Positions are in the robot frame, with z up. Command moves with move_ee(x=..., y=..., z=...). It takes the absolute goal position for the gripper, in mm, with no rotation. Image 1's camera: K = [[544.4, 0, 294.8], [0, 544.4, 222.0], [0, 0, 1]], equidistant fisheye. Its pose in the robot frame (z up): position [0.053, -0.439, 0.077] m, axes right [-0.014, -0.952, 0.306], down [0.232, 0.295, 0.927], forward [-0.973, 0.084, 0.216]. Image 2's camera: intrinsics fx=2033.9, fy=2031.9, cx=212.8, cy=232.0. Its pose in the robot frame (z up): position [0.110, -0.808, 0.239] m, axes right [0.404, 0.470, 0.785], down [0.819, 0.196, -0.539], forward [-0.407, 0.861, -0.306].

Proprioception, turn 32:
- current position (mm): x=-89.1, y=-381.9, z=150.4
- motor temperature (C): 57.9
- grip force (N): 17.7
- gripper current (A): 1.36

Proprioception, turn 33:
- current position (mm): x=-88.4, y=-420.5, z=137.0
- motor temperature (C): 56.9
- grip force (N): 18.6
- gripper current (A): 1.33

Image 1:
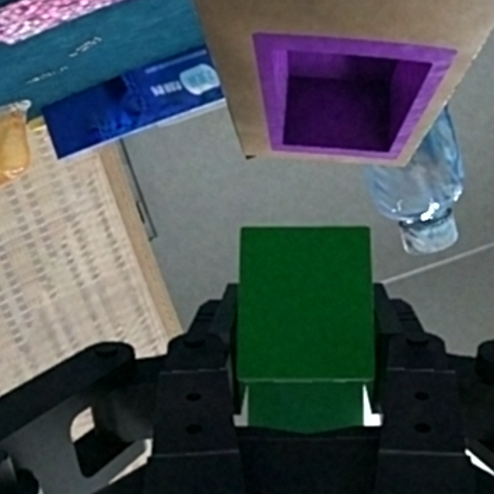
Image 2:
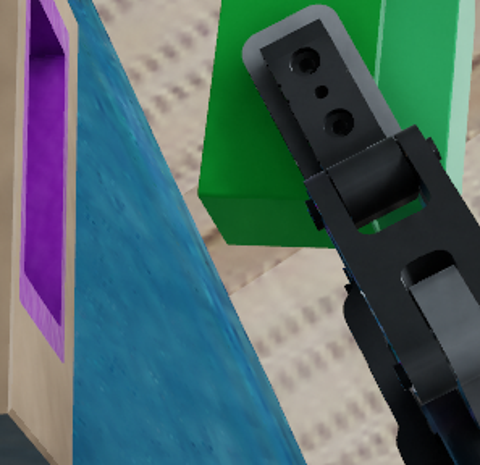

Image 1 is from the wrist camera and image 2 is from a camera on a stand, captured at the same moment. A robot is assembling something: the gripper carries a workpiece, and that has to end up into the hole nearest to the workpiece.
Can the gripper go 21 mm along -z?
move_ee(x=-88.4, y=-420.5, z=116.0)
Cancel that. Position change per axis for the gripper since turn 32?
x=0.7, y=-38.6, z=-13.4
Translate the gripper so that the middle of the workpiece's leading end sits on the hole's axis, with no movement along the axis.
move_ee(x=-73.4, y=-429.6, z=133.6)
